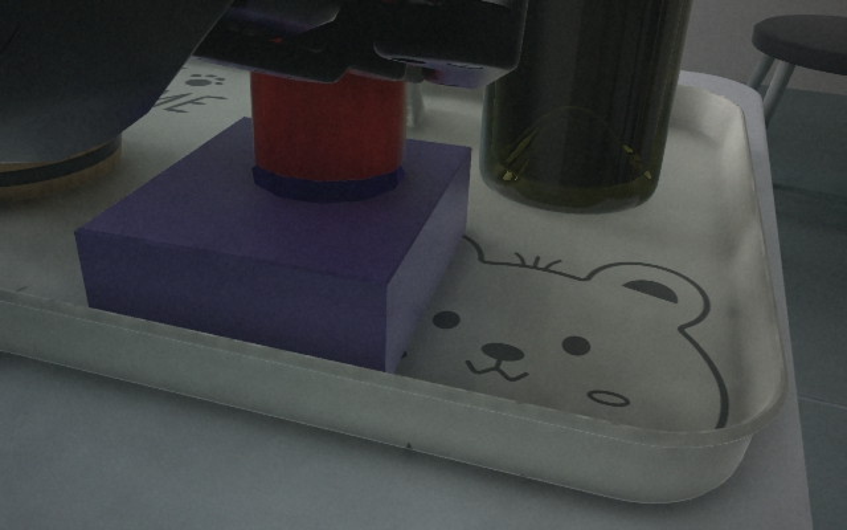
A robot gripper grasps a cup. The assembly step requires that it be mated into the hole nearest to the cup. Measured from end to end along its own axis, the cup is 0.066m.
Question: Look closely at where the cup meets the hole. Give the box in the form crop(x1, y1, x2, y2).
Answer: crop(210, 20, 470, 280)
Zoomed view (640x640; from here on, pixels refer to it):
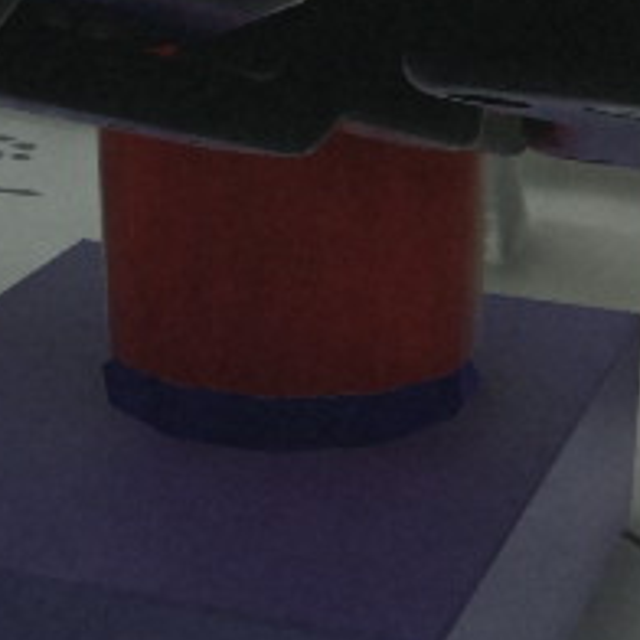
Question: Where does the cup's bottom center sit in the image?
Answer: (293, 338)
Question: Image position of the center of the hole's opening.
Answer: (292, 372)
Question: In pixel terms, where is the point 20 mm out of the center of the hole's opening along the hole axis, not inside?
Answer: (289, 213)
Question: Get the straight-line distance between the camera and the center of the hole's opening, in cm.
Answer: 24.1 cm
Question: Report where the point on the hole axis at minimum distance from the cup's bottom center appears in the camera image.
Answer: (292, 344)
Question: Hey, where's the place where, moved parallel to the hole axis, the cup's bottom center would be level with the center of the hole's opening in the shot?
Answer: (294, 367)
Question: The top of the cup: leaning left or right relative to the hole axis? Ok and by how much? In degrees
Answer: 0.7° right
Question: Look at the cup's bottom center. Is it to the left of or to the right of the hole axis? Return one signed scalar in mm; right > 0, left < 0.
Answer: 0.2
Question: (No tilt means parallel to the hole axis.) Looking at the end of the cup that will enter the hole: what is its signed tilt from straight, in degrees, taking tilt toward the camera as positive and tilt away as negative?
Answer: 4.6°
